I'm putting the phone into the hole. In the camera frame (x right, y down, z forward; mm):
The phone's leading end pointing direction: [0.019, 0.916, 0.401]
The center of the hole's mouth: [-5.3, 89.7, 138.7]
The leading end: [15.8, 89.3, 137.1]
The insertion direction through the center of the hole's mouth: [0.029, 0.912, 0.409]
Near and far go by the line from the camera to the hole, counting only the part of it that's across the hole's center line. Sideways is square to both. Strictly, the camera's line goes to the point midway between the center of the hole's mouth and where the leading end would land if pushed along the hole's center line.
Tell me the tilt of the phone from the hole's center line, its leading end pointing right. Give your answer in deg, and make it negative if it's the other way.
-1
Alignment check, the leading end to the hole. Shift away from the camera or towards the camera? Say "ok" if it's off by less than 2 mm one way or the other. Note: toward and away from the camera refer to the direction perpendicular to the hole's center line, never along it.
ok
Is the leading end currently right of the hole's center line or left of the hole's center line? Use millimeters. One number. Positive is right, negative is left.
21.1
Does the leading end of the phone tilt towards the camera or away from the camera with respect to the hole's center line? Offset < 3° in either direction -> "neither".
neither
